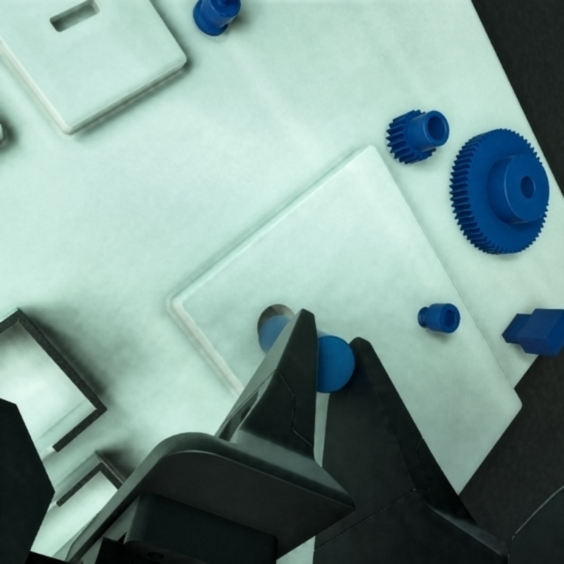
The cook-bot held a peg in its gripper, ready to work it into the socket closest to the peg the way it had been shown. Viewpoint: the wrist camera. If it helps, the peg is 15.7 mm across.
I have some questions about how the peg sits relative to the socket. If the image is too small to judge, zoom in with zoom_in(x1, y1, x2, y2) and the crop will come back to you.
zoom_in(210, 240, 420, 450)
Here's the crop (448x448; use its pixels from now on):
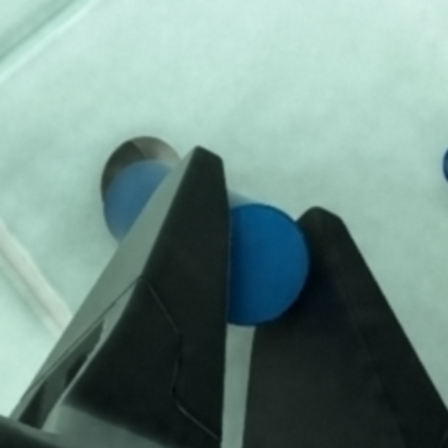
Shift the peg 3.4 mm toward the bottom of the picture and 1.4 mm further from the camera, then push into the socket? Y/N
No. That move goes the wrong way. Tilt the peg's tail end 6° toward the top of the picture and 12° further from the camera, pivoting on its leading end. Shift the peg 3.4 mm toward the top of the picture and 1.4 mm further from the camera. Then slide it straight in.
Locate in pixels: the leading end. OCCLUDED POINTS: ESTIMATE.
[148, 205]
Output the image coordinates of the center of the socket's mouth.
[145, 185]
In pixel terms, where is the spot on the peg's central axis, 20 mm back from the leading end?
[184, 226]
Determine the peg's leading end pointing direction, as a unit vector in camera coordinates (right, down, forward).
[-0.28, -0.05, 0.96]
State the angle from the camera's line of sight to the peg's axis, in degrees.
18
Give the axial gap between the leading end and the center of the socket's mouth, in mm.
4.4
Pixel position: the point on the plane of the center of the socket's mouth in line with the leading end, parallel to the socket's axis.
[136, 204]
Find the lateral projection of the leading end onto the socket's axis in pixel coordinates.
[157, 187]
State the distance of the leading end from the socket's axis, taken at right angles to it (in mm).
3.6
